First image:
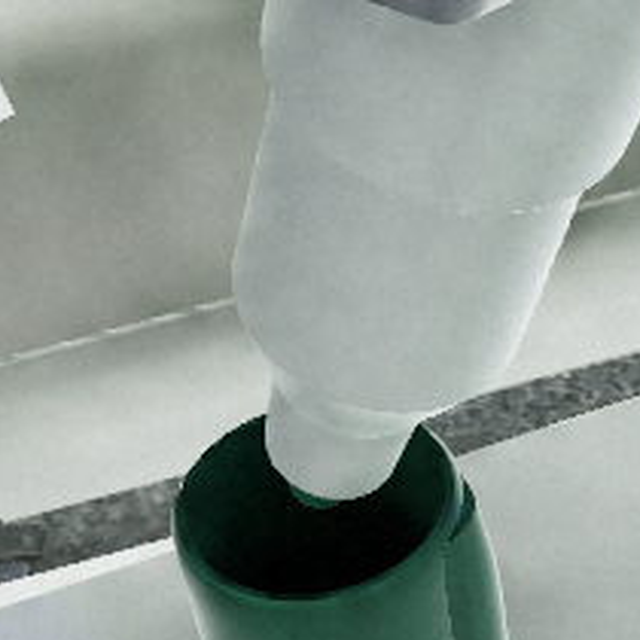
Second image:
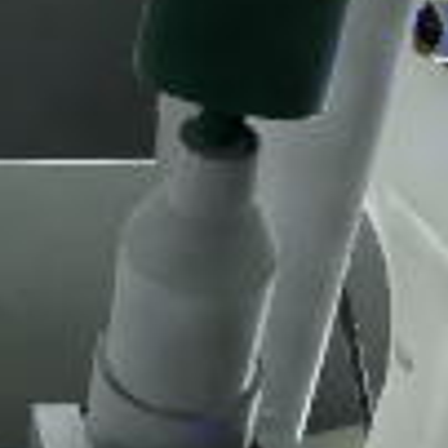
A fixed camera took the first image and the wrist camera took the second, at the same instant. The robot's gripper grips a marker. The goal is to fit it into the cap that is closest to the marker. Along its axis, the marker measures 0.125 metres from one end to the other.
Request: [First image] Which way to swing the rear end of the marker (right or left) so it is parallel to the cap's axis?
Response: Left

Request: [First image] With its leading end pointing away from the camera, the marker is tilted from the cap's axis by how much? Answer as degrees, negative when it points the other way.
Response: 11
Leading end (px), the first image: (315, 493)
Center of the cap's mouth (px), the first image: (314, 498)
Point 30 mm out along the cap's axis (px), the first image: (225, 10)
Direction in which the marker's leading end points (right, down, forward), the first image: [-0.18, 0.50, 0.85]
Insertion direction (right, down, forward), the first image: [0.14, 0.63, 0.76]
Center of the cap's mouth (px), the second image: (228, 89)
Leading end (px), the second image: (225, 95)
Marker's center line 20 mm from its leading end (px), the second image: (196, 279)
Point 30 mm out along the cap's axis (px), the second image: (159, 415)
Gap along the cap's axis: 0.6 mm
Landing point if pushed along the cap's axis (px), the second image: (227, 88)
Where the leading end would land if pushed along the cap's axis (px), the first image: (316, 501)
